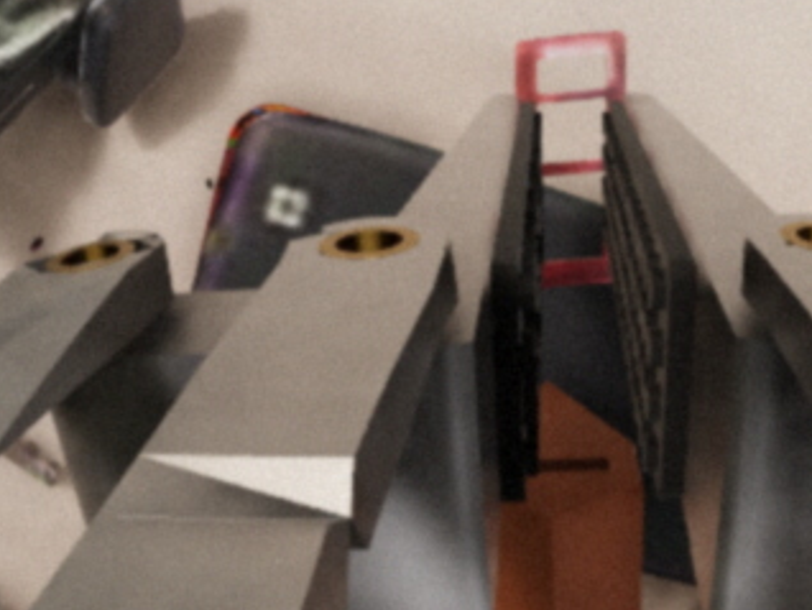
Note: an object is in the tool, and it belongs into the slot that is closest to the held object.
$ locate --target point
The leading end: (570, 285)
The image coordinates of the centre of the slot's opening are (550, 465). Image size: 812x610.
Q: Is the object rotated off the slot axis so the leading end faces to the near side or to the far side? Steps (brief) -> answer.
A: If it were straight, the object would be seen about 75° from end-on
It's seen about 68° from end-on
Its rear end leans 75 - 68 = 7° to the near side, so its leading end points to the far side
=> far side

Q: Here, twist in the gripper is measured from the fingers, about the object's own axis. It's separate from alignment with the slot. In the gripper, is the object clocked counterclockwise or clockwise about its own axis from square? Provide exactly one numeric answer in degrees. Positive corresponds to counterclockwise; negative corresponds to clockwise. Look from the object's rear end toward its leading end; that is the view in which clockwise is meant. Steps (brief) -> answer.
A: Across its leading end, its midline runs from (518, 289) to (621, 281)
Square in the fingers, that would run from (518, 287) to (621, 284)
So it's rolled about 7° counterclockwise
=> 7

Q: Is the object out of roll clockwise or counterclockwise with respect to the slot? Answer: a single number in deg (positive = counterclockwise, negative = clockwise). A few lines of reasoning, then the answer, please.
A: Across its leading end, its midline runs from (518, 289) to (621, 281)
Matched to the slot, that would run from (518, 287) to (621, 283)
So it's rolled about 6° counterclockwise
=> 6

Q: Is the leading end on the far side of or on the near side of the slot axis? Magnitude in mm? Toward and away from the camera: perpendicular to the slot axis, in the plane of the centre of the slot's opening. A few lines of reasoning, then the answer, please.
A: Leading end at (570, 285), slot at (550, 465)
Gap along the axis ≈ 34.0 mm
Pushed straight in, it lands at (573, 479)
Its miss has a component of 15.0 px to the near side
Scale that way ≈ 2.57 px/mm
Offset = 15.0 / 2.57 = 5.8 mm
=> 5.8 mm to the near side

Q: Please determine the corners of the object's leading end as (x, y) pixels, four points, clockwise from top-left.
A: (518, 288), (620, 280), (621, 283), (519, 290)

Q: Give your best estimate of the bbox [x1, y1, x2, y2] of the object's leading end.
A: [518, 280, 621, 290]

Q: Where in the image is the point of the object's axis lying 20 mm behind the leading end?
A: (566, 162)

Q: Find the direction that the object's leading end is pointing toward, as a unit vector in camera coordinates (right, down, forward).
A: [0.03, 0.88, 0.46]

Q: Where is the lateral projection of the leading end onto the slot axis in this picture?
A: (545, 277)

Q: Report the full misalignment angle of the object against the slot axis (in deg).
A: 8
